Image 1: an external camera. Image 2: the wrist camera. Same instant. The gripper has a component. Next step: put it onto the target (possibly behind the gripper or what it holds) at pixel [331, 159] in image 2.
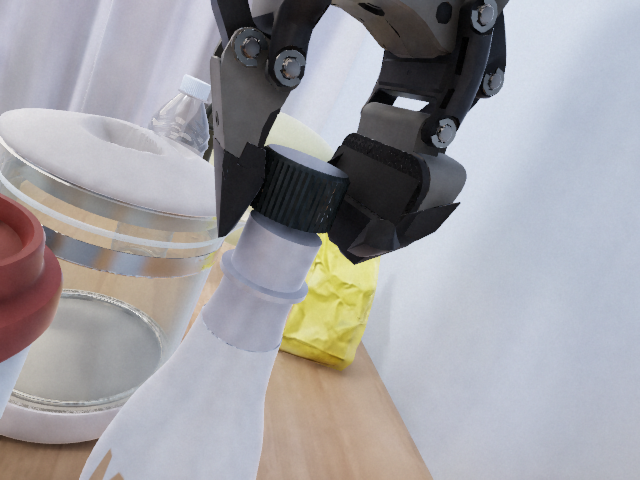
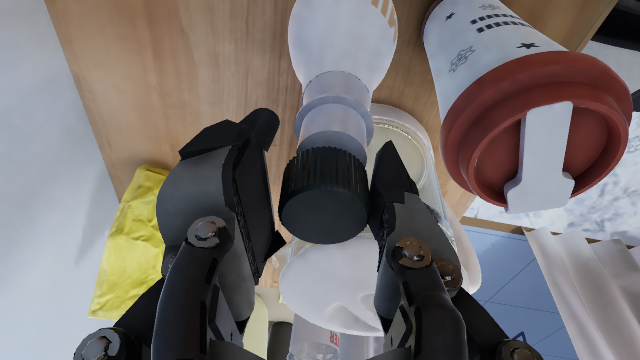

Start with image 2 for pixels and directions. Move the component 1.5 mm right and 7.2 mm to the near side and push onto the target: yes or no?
No. Swing the component's back end 3 degrees left, pivoting on its leading end. Then make that move, and guide it straight on.
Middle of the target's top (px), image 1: (287, 227)
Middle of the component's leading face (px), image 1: (288, 212)
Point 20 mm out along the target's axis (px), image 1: (311, 172)
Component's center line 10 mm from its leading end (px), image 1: (298, 186)
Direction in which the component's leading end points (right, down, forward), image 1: [-0.37, 0.88, 0.30]
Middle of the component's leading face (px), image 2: (325, 179)
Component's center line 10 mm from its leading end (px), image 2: (324, 198)
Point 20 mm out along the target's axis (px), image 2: (327, 199)
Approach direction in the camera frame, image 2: [0.08, -0.69, 0.72]
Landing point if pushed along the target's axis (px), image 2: (325, 173)
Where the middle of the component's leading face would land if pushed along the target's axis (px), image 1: (285, 219)
